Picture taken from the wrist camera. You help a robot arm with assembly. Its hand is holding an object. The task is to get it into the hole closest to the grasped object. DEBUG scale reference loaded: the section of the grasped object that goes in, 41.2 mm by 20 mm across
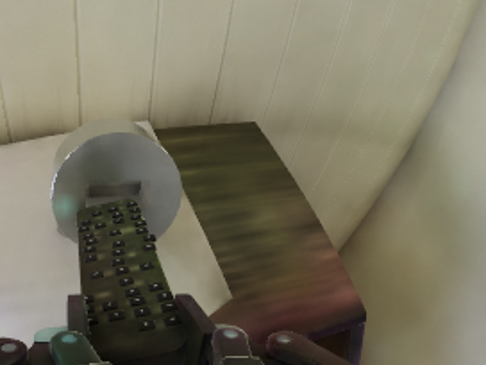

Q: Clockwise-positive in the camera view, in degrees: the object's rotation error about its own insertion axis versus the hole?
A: -9.7°
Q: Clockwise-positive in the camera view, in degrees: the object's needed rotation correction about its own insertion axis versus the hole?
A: 9.7°
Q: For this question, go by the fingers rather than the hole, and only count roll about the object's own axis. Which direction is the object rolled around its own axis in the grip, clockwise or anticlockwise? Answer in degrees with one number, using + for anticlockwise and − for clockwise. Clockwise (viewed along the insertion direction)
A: 14.7
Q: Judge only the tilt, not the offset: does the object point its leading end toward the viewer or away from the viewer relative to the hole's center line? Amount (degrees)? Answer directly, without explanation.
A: 0.8° away
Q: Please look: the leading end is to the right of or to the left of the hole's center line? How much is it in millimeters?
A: 10.4 mm left
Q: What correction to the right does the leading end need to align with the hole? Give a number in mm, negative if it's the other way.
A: 10.4
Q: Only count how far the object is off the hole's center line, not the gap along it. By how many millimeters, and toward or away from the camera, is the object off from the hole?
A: 6.6 mm away from the camera.
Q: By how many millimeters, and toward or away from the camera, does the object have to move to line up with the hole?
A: 6.6 mm toward the camera.
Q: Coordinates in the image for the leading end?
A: [107, 214]
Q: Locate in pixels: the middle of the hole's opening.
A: [117, 197]
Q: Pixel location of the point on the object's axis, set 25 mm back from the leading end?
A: [111, 231]
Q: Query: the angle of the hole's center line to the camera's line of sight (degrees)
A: 24.8
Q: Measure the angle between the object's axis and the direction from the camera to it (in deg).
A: 25.8
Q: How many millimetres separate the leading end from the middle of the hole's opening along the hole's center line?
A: Unclear from this far: roughly 0 to 15 mm. A closer look would help.
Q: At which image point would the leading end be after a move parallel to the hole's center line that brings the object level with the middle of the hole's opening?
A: [106, 210]
